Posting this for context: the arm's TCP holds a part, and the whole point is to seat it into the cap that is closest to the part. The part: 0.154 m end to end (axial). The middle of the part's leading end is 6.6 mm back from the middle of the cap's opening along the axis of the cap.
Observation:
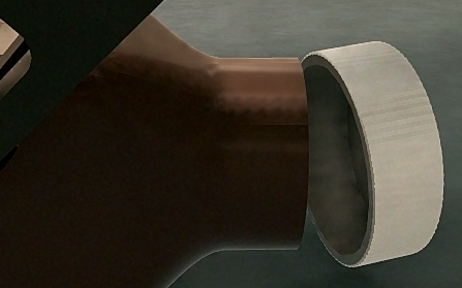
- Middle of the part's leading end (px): (295, 154)
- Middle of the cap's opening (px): (328, 161)
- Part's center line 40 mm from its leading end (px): (74, 156)
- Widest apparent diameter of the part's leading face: 191 px
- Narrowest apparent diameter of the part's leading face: 25 px
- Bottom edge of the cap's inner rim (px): (346, 256)
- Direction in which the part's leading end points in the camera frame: [1.00, -0.01, 0.04]
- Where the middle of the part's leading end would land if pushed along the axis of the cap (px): (329, 147)

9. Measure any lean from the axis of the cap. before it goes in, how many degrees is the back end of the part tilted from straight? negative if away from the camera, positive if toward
-10°

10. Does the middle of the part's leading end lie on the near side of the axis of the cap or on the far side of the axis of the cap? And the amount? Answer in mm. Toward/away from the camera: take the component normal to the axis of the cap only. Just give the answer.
Near side, 1.8 mm

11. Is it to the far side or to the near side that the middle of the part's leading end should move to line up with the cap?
Far side

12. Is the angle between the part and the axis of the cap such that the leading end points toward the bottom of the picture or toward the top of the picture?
Down

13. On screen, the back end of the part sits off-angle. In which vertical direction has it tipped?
Up
